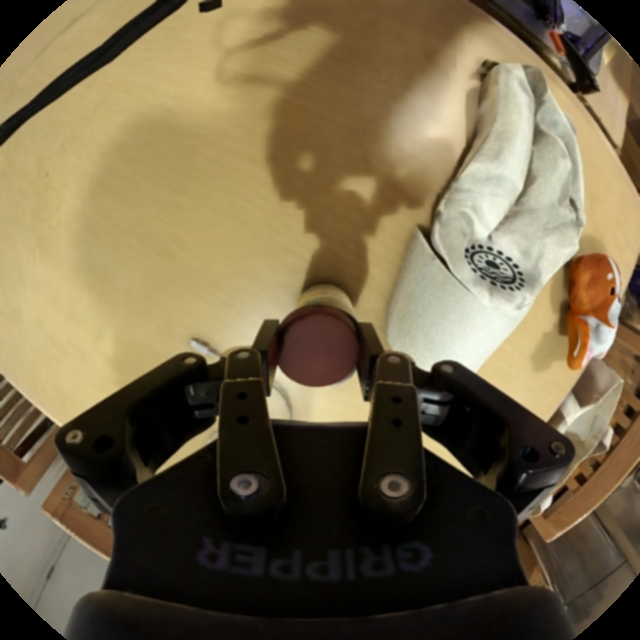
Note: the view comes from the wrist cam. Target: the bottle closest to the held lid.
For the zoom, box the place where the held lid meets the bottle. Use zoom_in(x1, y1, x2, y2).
zoom_in(210, 220, 430, 440)
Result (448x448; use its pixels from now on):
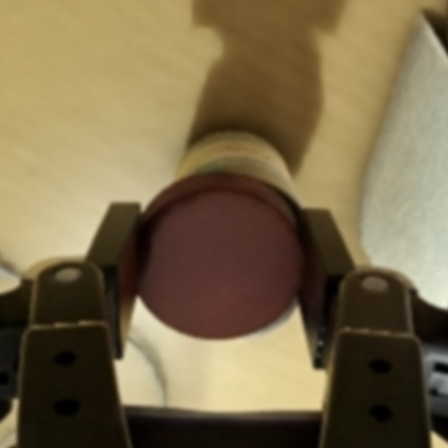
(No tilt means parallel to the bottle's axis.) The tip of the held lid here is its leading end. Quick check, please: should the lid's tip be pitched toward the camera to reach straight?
No
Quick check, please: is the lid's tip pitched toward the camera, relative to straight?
Yes
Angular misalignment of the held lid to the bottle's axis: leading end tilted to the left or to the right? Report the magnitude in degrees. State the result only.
0 degrees
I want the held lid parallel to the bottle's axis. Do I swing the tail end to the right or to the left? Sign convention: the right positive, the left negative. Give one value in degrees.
0
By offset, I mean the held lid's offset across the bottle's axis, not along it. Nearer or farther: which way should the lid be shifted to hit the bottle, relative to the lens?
Farther
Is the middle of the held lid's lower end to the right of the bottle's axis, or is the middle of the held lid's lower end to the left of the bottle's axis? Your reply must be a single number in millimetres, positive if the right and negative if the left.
-5.7
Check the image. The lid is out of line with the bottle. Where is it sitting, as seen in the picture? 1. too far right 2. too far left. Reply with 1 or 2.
2
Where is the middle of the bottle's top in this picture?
[241, 286]
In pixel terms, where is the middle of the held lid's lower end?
[217, 249]
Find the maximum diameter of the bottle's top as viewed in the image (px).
127
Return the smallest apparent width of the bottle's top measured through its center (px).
111
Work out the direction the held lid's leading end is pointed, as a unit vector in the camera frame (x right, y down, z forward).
[-0.02, -0.41, 0.91]
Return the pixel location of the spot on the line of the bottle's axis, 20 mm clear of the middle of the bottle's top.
[245, 326]
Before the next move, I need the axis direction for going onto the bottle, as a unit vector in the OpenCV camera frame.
[-0.02, -0.35, 0.94]
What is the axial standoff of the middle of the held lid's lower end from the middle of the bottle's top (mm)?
9.7
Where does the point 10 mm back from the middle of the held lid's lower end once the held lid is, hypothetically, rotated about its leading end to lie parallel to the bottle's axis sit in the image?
[217, 267]
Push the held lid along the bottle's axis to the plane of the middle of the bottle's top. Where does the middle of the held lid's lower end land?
[216, 233]
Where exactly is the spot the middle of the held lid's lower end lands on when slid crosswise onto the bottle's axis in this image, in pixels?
[243, 304]
